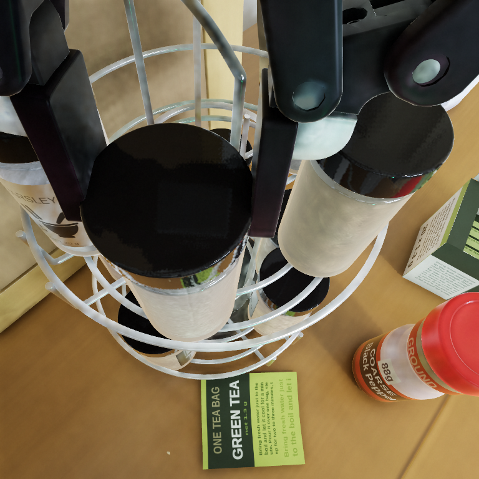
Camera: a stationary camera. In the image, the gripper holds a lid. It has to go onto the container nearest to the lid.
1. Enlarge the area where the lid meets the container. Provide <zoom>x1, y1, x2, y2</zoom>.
<zoom>70, 100, 340, 370</zoom>
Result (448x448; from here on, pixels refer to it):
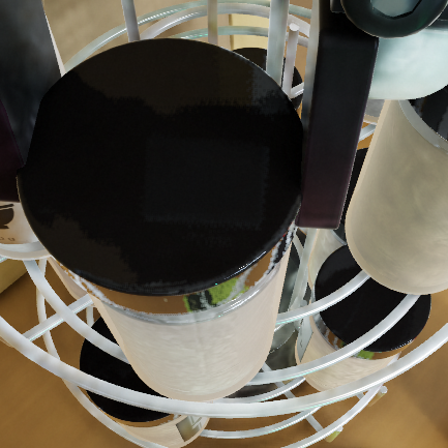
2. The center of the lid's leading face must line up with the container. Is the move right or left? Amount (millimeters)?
Right, 0.5 mm
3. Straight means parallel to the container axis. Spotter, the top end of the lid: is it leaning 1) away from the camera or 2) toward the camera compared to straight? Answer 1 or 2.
2
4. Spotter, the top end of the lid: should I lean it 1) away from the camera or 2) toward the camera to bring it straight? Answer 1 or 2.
1
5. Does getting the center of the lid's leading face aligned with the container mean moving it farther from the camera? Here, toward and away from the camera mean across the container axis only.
Yes
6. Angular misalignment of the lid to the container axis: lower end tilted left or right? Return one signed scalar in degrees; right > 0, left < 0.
+2
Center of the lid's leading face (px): [173, 188]
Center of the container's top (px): [179, 211]
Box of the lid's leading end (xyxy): [39, 79, 302, 315]
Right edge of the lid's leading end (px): [300, 167]
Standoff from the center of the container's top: 10.1 mm
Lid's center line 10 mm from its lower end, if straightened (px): [167, 156]
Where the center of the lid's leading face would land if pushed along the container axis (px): [177, 215]
